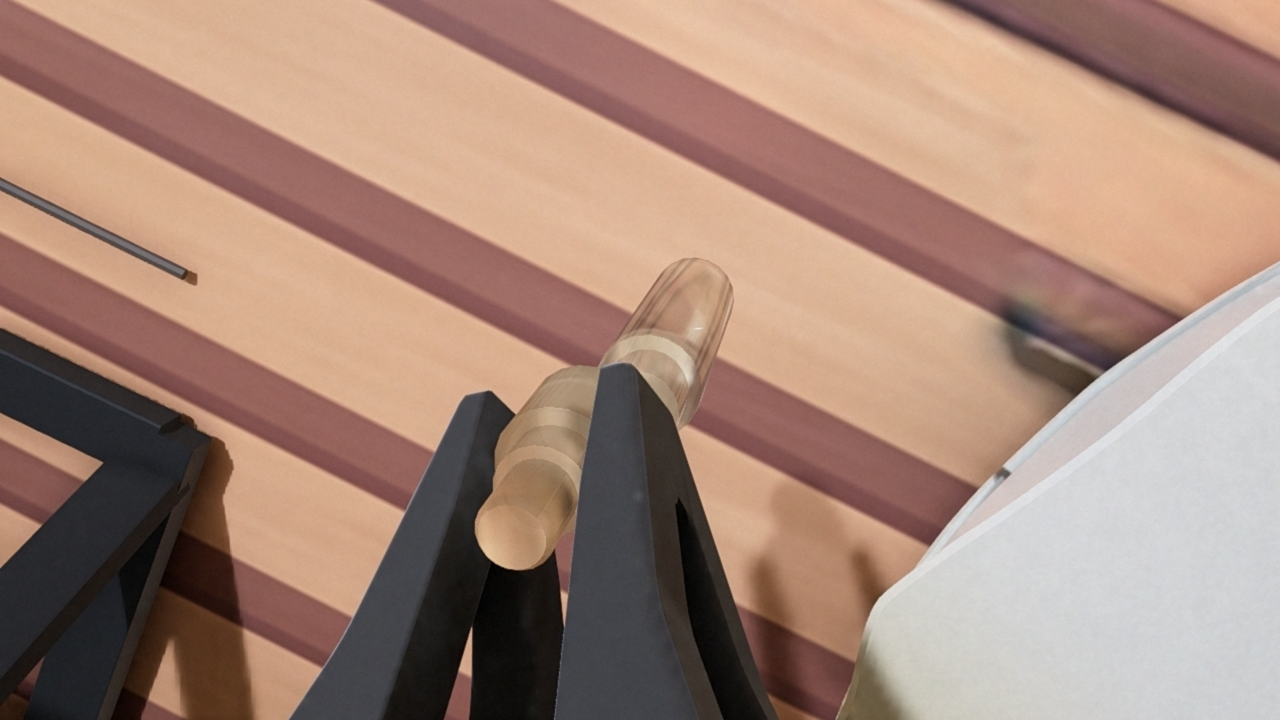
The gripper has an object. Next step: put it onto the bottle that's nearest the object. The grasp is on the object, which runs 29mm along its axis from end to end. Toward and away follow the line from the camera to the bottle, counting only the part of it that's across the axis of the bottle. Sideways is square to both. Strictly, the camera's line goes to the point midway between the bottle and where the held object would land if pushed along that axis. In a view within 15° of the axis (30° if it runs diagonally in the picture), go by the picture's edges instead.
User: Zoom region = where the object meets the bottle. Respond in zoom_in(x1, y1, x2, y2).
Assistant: zoom_in(460, 320, 790, 650)
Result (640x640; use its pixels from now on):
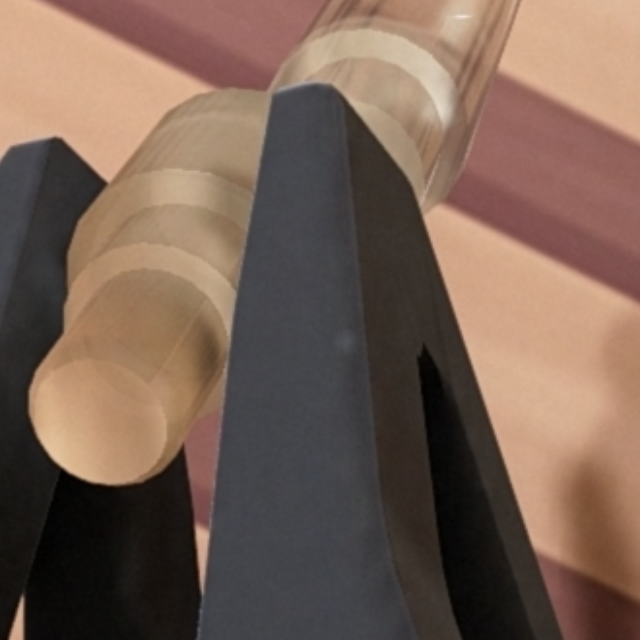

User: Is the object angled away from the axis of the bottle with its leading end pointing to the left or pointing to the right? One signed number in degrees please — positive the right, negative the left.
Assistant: +1

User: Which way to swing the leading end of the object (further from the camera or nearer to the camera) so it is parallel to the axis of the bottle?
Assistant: Further

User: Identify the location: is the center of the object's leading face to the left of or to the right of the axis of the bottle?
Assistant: Left

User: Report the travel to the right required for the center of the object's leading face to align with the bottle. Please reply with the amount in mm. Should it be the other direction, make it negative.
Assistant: +4.4

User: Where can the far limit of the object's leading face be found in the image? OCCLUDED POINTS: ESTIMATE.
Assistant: [195, 287]

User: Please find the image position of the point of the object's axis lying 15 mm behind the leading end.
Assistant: [177, 302]

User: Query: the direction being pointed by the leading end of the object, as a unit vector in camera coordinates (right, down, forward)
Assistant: [0.21, -0.33, 0.92]

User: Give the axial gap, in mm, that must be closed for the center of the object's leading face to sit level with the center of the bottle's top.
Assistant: 6.4 mm

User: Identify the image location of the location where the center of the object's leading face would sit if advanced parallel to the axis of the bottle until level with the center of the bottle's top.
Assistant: [265, 166]
